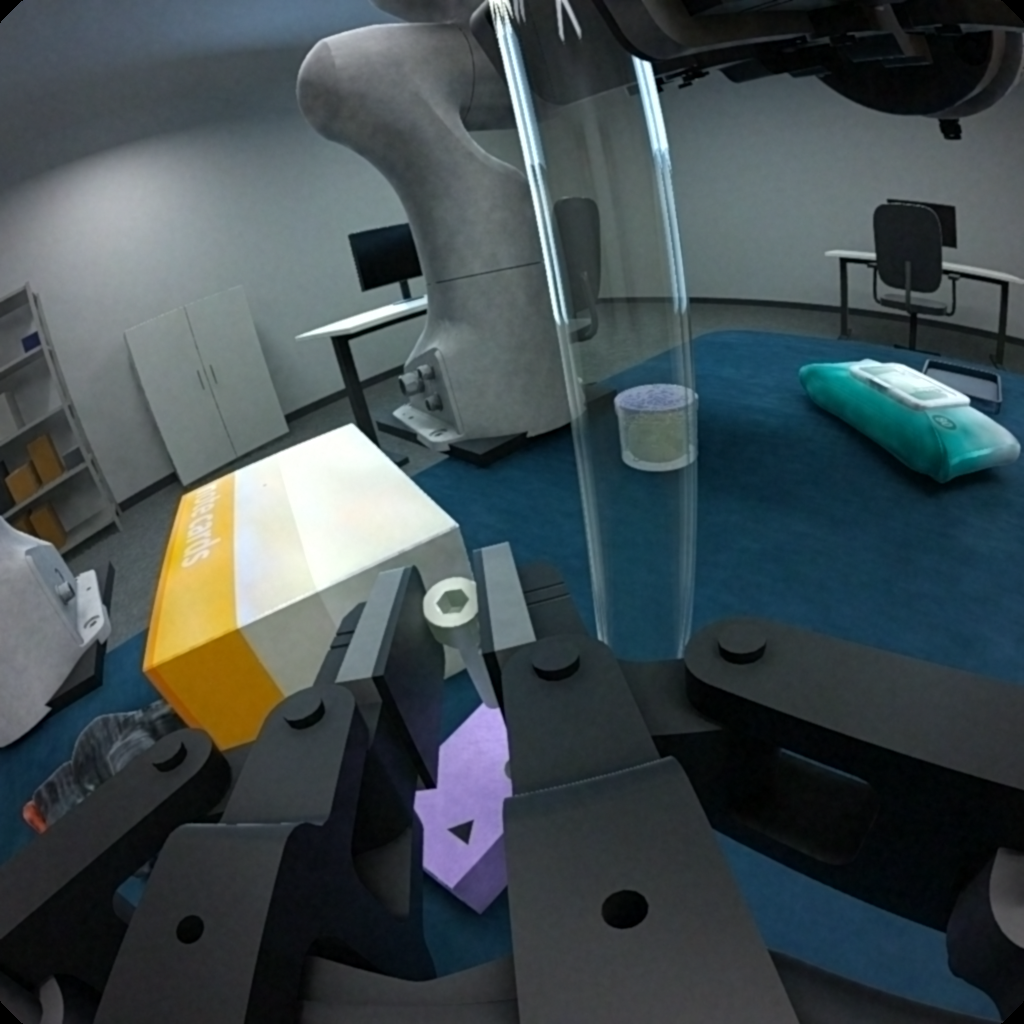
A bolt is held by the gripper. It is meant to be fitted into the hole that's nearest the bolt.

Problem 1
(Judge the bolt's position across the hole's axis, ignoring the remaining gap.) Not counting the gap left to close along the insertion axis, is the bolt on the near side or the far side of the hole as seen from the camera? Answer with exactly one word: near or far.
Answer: far

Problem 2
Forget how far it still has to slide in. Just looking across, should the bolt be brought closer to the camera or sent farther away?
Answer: closer

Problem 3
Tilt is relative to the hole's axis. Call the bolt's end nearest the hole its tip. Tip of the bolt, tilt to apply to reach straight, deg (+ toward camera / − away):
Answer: 12°

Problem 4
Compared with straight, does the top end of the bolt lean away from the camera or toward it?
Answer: toward

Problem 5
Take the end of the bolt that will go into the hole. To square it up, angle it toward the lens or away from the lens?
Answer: Toward the lens
